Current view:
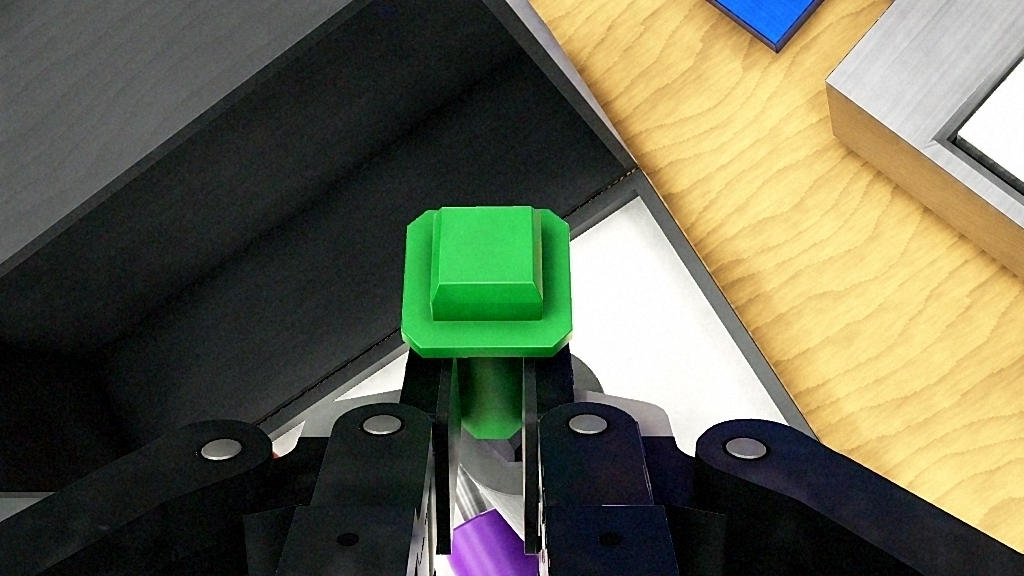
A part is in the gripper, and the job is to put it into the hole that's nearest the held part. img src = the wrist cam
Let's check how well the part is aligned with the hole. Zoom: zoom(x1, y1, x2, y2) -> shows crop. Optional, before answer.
zoom(270, 196, 650, 576)
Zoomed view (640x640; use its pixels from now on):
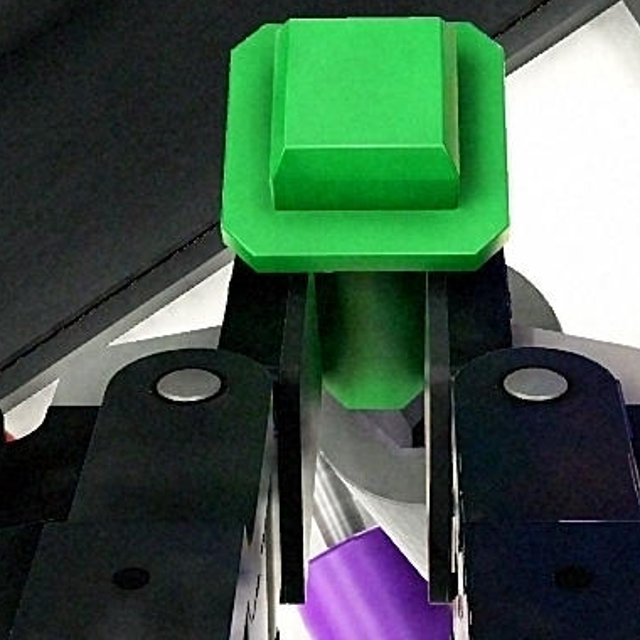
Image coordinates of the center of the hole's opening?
[432, 372]
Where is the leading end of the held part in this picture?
[375, 351]
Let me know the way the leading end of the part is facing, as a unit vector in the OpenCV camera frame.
[0.01, 0.55, 0.84]
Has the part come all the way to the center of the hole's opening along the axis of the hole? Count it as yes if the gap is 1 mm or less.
No
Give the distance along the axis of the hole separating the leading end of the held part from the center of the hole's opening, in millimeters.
13.3 mm
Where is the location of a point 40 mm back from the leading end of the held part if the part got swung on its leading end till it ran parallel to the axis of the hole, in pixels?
[266, 183]
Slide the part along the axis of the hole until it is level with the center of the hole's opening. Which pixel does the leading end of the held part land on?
[403, 393]
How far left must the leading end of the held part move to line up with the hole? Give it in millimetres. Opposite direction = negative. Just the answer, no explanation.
-3.1
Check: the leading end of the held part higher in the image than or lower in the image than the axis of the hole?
Lower
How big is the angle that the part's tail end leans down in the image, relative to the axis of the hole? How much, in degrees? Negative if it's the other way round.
-7
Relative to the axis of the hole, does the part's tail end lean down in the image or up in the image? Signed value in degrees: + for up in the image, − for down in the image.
7
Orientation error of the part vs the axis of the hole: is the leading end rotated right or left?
Left
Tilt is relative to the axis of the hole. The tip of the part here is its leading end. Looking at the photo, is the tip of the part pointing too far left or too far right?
It's pointing too far left.
